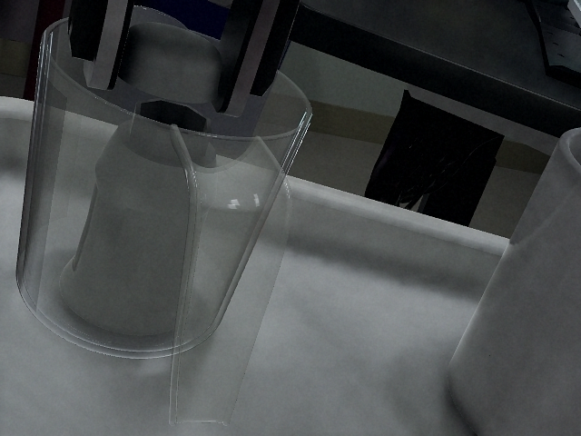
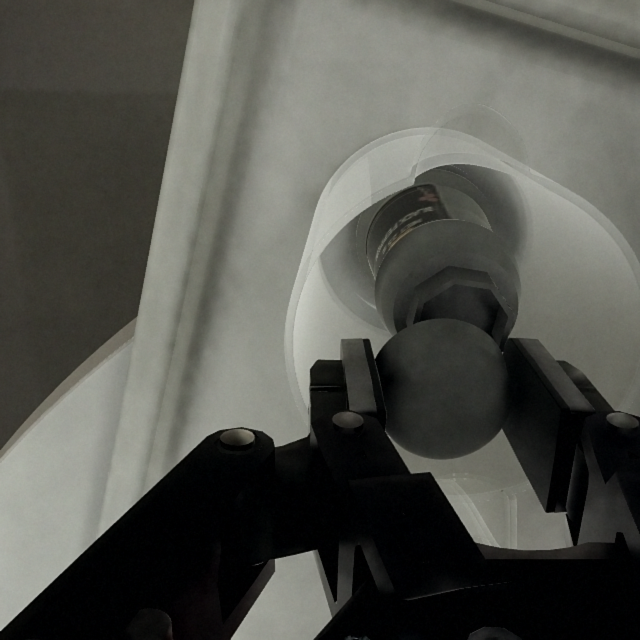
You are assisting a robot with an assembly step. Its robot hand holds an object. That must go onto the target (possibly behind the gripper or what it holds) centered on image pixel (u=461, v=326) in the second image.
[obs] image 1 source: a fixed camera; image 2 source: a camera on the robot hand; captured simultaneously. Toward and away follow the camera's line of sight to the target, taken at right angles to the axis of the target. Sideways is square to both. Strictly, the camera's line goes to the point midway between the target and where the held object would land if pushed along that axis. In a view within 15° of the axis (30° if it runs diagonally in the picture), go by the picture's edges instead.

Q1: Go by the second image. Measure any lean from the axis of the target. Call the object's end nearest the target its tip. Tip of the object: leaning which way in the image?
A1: Left

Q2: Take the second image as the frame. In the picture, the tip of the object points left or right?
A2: left

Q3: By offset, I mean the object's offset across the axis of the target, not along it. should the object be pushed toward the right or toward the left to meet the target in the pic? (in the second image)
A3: toward the right

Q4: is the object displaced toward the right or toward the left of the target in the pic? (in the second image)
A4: toward the left

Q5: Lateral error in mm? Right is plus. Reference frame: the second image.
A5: -9.4 mm

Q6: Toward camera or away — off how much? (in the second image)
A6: 4.0 mm away from the camera.

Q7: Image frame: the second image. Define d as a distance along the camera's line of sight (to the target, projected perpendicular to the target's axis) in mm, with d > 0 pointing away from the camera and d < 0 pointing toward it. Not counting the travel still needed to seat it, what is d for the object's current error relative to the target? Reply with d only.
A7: 4.0
